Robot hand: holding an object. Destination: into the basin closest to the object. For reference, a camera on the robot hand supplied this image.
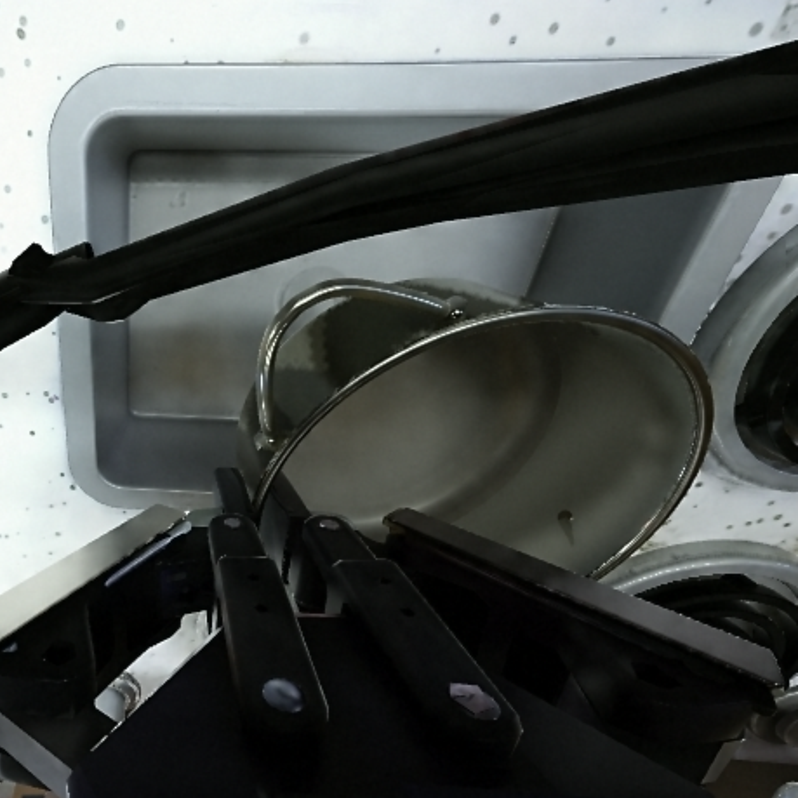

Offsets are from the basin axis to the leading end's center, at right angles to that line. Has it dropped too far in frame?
Yes

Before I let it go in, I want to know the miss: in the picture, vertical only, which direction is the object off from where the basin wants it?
Down

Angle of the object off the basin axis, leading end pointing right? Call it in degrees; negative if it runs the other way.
-6

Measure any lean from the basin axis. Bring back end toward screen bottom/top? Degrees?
Toward screen top, 4°

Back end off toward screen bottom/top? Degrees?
Toward screen bottom, 4°

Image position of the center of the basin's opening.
(356, 342)

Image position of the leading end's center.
(375, 418)

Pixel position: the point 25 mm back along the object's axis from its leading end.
(404, 451)

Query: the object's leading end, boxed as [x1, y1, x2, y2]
[248, 290, 512, 514]

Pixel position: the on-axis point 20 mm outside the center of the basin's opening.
(372, 357)

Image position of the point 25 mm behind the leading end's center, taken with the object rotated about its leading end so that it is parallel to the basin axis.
(398, 447)

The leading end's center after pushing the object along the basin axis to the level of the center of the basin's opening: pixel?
(360, 399)
